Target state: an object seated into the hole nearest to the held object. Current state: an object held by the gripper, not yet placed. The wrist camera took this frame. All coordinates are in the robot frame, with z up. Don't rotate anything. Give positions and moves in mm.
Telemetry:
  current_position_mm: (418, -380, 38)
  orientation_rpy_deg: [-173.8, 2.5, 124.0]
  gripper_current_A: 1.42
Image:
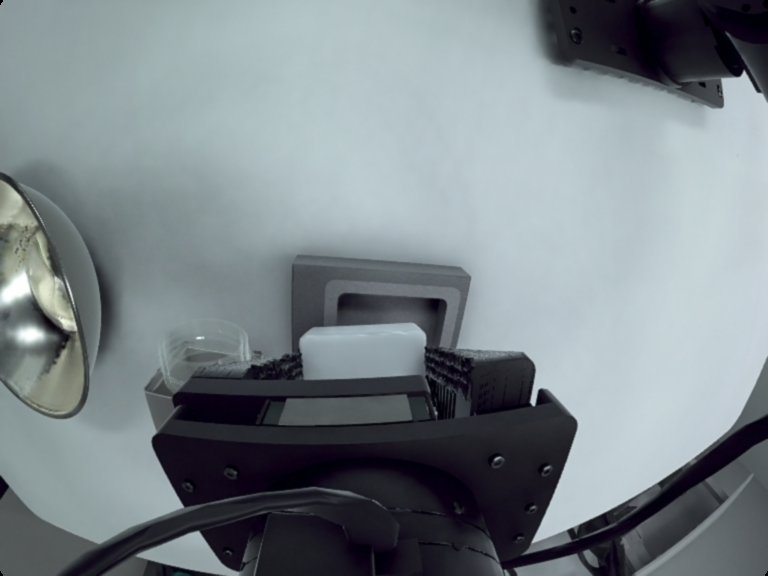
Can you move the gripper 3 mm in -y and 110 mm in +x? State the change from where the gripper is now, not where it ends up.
(110, -3, 0)
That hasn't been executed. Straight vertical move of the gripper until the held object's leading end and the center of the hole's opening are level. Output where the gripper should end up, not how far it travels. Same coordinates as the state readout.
(418, -380, 23)
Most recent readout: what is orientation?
[-173.8, 2.5, 124.0]
